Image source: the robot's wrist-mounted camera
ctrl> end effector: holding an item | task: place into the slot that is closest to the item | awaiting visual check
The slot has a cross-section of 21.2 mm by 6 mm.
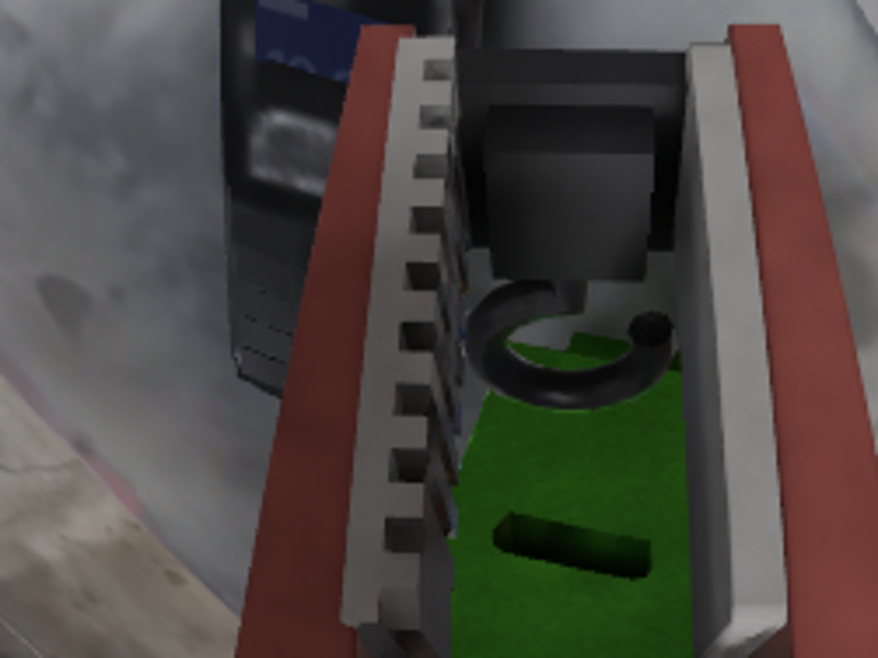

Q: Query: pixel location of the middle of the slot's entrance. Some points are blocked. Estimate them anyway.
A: (573, 546)
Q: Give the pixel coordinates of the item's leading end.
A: (567, 403)
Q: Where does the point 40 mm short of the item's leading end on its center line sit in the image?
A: (570, 108)
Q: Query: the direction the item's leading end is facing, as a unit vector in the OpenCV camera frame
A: [0.03, 0.77, 0.64]
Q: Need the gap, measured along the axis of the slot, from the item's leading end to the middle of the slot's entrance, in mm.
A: 34 mm
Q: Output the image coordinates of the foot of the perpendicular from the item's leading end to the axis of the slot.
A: (571, 396)
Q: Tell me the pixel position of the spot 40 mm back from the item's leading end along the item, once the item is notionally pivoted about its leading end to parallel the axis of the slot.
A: (560, 96)
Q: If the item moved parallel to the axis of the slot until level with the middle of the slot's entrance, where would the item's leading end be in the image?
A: (570, 552)
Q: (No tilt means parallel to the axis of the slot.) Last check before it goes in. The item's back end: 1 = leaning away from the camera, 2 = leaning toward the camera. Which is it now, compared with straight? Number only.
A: 2
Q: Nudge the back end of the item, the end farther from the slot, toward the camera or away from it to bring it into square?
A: Away from it
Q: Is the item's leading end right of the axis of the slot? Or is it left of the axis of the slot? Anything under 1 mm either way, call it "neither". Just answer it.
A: neither
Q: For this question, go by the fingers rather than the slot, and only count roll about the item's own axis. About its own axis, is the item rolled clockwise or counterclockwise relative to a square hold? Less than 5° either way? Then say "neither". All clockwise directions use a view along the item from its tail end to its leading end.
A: neither
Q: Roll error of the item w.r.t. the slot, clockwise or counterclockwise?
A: Counterclockwise
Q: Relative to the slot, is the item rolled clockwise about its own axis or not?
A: No
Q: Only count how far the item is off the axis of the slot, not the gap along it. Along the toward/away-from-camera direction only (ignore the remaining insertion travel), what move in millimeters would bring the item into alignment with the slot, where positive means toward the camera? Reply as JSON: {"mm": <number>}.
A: {"mm": -1}
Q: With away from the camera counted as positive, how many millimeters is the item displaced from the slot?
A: -1 mm
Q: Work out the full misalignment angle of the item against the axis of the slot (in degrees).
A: 2.3°
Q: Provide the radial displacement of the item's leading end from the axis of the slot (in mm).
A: 1 mm
